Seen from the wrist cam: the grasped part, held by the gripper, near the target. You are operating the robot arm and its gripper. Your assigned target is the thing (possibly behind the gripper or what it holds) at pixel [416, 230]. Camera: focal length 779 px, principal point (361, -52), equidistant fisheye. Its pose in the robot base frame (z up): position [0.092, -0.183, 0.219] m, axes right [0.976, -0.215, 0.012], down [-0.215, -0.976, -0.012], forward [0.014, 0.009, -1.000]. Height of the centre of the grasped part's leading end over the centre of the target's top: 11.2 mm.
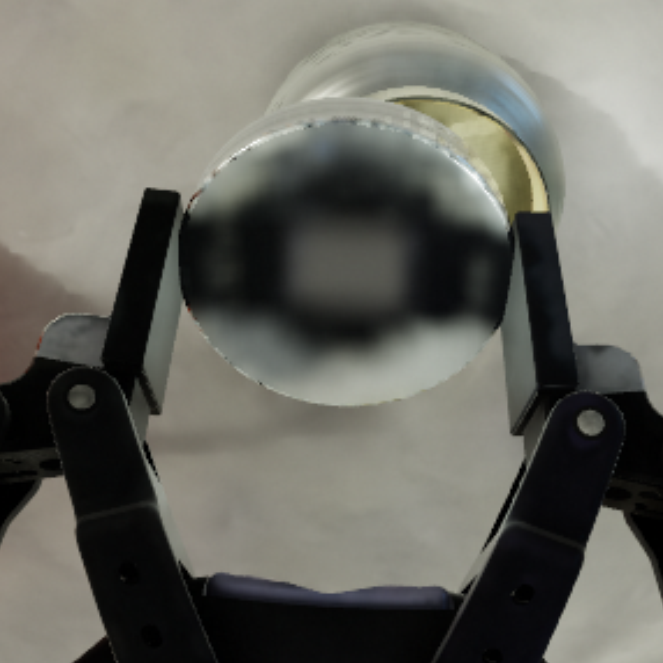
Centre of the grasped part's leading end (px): (347, 246)

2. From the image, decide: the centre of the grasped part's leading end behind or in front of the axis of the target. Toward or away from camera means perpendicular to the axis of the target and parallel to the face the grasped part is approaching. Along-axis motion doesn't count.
In front

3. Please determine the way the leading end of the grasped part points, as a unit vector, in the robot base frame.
[0.05, 0.11, -0.99]
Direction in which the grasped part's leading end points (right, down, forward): [0.01, -0.11, 0.99]

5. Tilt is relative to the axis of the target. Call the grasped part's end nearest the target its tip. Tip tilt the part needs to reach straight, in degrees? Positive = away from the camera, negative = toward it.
+7°
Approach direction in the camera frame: [-0.01, 0.01, 1.00]
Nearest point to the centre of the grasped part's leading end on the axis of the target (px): (421, 249)

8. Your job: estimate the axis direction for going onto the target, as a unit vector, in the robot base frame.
[0.00, 0.00, -1.00]
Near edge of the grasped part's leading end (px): (327, 96)
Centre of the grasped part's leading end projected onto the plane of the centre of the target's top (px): (347, 228)

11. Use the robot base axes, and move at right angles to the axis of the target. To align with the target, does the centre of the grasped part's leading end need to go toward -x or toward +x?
+x
